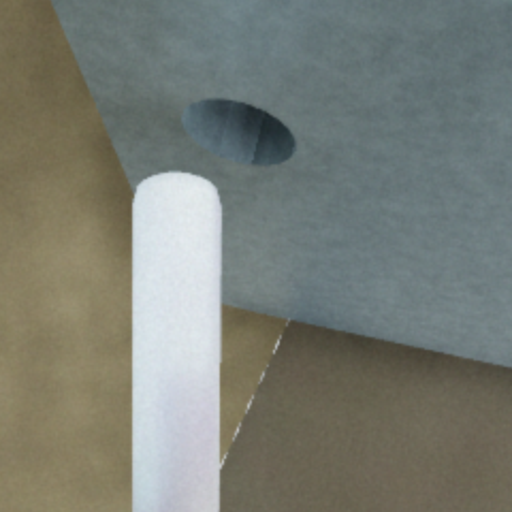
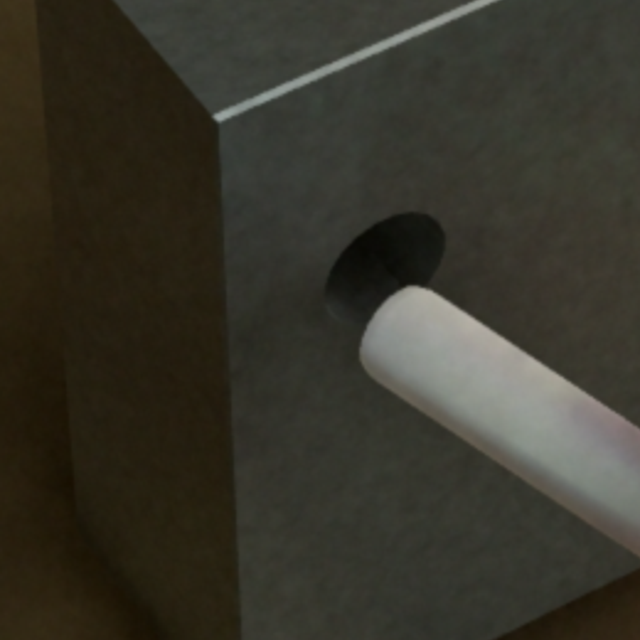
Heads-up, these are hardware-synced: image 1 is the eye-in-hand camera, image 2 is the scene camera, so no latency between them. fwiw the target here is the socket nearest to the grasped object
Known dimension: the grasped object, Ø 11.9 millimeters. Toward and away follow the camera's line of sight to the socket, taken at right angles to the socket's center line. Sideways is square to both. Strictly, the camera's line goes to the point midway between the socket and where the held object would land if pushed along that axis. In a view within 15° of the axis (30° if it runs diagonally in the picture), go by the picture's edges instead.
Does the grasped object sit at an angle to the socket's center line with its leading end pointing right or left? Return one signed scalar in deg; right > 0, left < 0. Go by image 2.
-13.6

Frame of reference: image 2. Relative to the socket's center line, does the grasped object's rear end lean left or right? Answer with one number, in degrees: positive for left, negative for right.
-13.6

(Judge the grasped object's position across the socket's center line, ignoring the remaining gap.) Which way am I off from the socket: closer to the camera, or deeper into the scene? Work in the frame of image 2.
Closer to the camera.

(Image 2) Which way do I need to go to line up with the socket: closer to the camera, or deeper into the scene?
Deeper into the scene.
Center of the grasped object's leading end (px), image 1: x=177, y=188
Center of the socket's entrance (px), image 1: x=238, y=134
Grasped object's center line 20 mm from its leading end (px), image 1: x=176, y=332
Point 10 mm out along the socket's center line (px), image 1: x=221, y=204
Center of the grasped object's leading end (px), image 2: x=389, y=325
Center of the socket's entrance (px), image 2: x=384, y=268
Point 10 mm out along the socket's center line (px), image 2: x=431, y=322
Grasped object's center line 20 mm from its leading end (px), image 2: x=519, y=413
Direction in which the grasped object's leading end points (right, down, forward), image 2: [-0.70, -0.47, 0.54]
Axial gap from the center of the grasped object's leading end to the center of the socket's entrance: 10 mm
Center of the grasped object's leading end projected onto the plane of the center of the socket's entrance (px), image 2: x=341, y=269
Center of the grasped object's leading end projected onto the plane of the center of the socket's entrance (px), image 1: x=195, y=113
